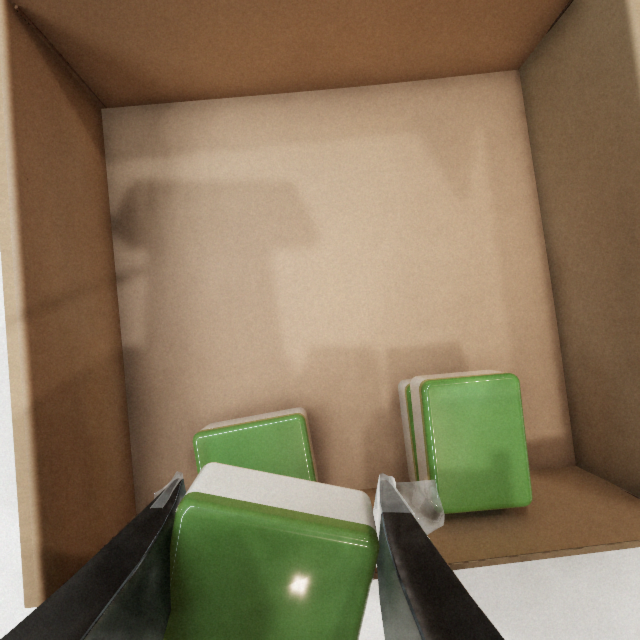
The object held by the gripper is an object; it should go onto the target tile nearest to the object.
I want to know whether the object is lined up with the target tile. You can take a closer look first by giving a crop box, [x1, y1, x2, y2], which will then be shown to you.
[170, 320, 480, 630]
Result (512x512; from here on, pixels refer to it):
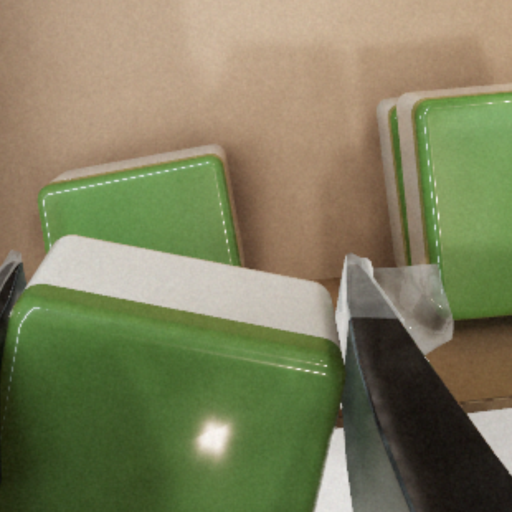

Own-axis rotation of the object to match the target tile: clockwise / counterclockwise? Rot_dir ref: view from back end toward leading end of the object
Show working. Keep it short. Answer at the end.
Across its leading end, its midline runs from x=43, y=323 to x=310, y=375
Matched to the target tile, that would run from x=44, y=370 to x=311, y=328
So it's rolled about 21° clockwise
Final answer: Counterclockwise

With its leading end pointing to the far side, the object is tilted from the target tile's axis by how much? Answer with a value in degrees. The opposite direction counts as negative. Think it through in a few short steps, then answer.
If it were straight, the object would be seen about 24° from end-on
It's seen about 33° from end-on
Its back end leans 33 - 24 = 9° to the far side, so its leading end points to the near side
Final answer: -9

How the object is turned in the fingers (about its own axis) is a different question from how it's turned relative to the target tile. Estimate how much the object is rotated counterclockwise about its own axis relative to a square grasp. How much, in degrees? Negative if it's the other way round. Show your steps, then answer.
Across its leading end, its midline runs from x=43, y=323 to x=310, y=375
Square in the fingers, that would run from x=41, y=349 to x=313, y=349
So it's rolled about 12° clockwise
Final answer: -12

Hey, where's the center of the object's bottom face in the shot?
x=177, y=349

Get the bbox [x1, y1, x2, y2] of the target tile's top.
[34, 156, 245, 332]

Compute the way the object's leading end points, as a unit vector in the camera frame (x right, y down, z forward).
[0.01, -0.11, 0.99]

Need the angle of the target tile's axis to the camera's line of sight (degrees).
18°

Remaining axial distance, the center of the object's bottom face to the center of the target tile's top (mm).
47.9 mm

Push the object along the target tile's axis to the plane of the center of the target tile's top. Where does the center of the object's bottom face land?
x=197, y=254

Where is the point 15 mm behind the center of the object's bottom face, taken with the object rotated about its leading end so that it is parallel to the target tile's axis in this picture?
x=166, y=398
